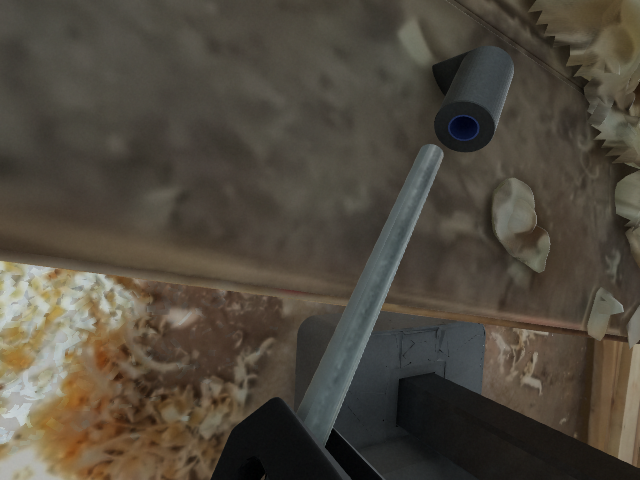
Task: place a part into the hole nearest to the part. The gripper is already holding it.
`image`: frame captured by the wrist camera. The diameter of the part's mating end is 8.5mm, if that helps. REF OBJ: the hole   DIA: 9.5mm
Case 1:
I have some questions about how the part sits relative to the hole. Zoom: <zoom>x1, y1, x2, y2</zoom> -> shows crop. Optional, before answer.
<zoom>370, 70, 520, 220</zoom>
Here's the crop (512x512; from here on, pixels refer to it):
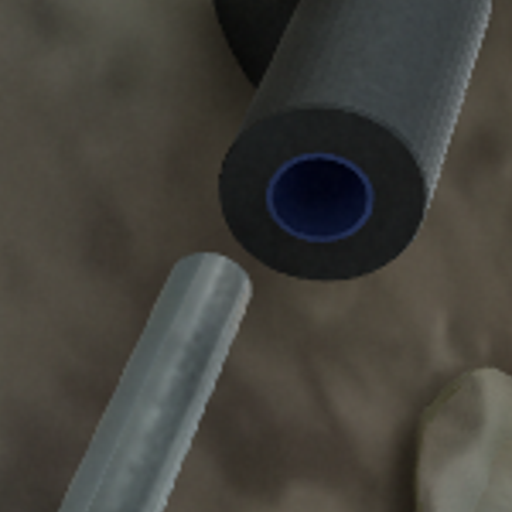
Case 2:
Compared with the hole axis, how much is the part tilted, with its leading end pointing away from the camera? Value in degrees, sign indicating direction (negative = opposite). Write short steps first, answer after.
If it were straight, the part would be seen about 39° from end-on
It's seen about 39° from end-on
Its tail end leans 39 - 39 = 0°
Final answer: 0
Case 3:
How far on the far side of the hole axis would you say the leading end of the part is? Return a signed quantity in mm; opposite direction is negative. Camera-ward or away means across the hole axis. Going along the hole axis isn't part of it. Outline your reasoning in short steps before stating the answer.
Leading end at (211, 281), hole at (319, 198)
Gap along the axis ≈ 12.5 mm
Pushed straight in, it lands at (242, 212)
Its miss has a component of 38.2 px away from the camera
Scale that way ≈ 8.17 px/mm
Offset = 38.2 / 8.17 = 4.7 mm
Final answer: +4.7
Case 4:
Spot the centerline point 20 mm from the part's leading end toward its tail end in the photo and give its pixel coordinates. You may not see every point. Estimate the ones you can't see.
(155, 408)
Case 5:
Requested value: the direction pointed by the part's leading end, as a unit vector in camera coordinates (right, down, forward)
[0.41, -0.72, 0.56]
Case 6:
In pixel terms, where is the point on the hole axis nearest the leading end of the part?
(290, 269)
